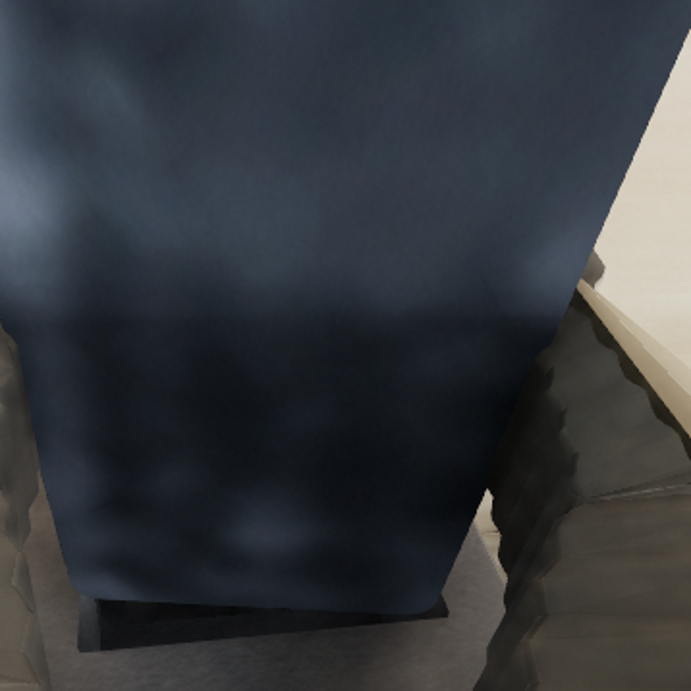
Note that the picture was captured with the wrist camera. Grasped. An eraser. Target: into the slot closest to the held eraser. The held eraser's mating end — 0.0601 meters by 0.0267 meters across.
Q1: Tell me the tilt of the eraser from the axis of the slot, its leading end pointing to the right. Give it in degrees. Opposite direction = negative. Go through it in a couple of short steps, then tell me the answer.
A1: Leading end at (252,542)
50 mm back along its center line: (268,310)
If it were straight, that would be at (263,294)
The difference has a component of 6.1 px to the right
At about 7.65 px/mm, that's 6.1 / 7.65 = 0.8 mm
Its back end leans asin(0.8 / 50) = 1° that way, so its leading end points to the left
Final answer: -1
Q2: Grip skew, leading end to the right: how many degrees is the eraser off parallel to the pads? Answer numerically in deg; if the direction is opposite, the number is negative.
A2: 0
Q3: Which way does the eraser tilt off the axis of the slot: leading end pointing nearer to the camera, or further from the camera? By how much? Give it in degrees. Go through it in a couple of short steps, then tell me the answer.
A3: Leading end at (252,542)
50 mm back along its center line: (268,310)
If it were straight, that would be at (263,294)
The difference has a component of 14.5 px nearer to the camera
At about 4.03 px/mm, that's 14.5 / 4.03 = 3.6 mm
Its back end leans asin(3.6 / 50) = 4° that way, so its leading end points further from the camera
Final answer: Further, 4 degrees
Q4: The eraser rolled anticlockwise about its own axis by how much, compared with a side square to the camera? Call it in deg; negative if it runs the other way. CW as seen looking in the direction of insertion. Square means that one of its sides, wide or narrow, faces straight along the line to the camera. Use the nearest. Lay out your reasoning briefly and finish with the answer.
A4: Across its leading end, its midline runs from (93,535) to (414,549)
Square to the camera, that would run from (94,528) to (415,556)
So it's rolled about 3° anticlockwise
Final answer: 3
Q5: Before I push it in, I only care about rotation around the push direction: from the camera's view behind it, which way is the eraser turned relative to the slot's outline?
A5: Clockwise
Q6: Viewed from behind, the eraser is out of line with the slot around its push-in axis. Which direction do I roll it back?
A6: Counterclockwise
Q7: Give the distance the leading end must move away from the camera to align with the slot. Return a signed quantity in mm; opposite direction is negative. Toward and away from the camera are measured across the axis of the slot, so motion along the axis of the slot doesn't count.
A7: -0.6
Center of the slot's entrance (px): (254,565)
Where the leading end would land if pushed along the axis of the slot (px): (251,562)
